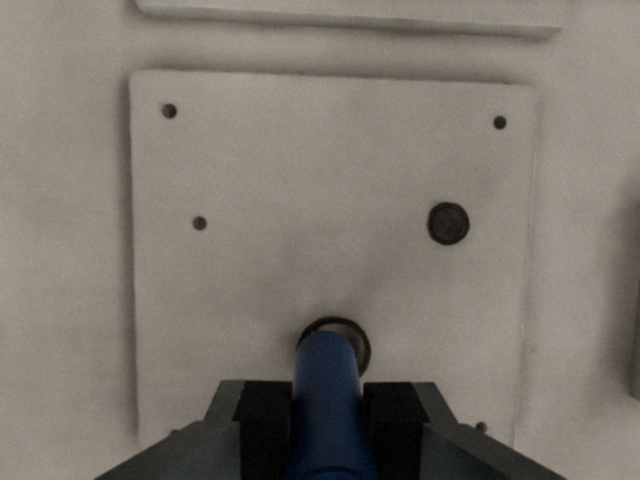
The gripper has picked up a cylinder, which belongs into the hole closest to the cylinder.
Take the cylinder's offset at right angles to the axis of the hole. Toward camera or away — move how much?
2.5 mm away from the camera.
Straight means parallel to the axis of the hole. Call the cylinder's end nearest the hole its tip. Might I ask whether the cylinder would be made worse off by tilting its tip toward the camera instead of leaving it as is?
Yes
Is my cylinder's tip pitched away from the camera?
No.
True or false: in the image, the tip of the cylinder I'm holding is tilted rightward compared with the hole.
True
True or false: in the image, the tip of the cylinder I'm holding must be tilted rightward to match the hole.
False
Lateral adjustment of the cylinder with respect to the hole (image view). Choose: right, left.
Right
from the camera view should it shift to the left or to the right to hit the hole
to the right
